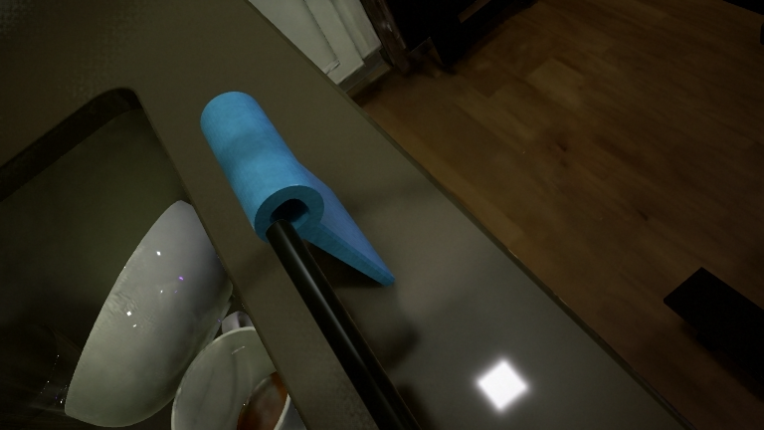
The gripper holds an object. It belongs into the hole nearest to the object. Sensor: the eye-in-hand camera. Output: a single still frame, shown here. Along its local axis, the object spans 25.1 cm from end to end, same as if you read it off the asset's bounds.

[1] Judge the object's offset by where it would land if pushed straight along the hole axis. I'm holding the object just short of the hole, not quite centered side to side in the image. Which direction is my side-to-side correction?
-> Rightward.
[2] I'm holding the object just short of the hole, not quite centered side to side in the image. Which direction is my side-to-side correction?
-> Rightward.
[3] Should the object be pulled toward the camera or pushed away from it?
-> pushed
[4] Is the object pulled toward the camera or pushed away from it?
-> pulled
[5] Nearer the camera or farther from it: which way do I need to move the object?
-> Farther from it.
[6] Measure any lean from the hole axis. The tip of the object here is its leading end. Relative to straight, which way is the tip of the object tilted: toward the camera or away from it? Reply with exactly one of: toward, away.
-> toward
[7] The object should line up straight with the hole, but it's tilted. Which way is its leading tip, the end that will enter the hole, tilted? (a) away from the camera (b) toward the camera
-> b
